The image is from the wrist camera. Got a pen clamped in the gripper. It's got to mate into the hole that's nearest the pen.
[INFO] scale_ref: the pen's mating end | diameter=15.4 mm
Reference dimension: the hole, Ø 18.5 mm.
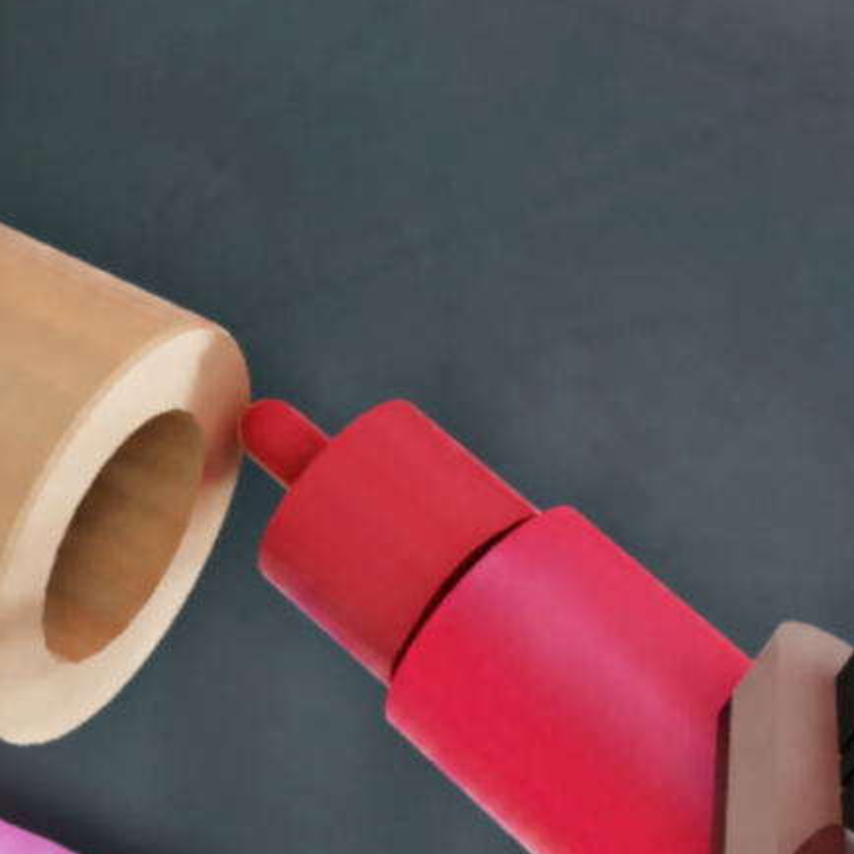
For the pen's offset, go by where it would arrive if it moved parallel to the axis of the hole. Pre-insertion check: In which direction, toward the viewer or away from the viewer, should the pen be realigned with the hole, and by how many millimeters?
Toward the viewer, 7.9 mm
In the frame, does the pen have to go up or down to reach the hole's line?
It has to go down in the frame.
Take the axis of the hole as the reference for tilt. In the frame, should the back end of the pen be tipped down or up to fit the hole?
up
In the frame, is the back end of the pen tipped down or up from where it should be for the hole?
down
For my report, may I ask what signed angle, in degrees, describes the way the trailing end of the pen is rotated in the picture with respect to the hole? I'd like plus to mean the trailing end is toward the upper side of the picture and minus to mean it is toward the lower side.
-15°
